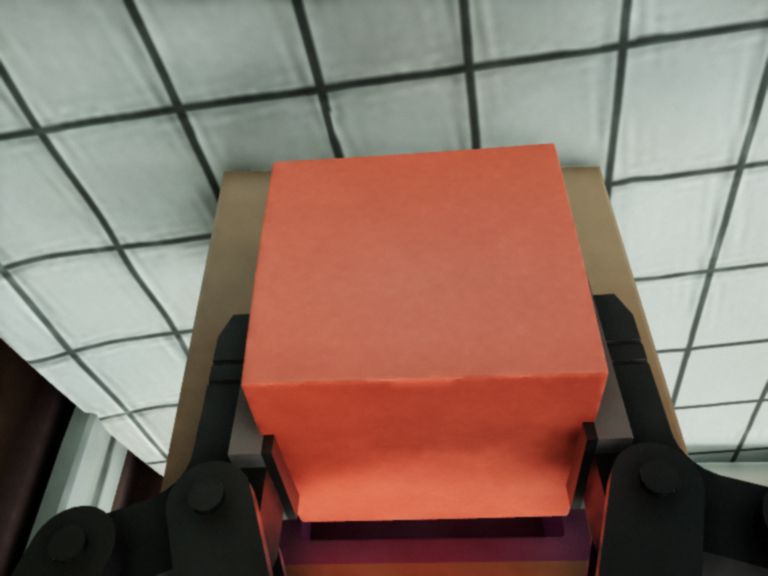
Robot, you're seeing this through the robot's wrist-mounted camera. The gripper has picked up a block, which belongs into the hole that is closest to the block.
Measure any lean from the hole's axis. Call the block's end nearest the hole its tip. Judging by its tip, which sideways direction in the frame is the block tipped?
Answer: Right
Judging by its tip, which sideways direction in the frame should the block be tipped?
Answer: Left
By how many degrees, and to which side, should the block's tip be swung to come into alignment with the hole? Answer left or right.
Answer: 5 degrees, left
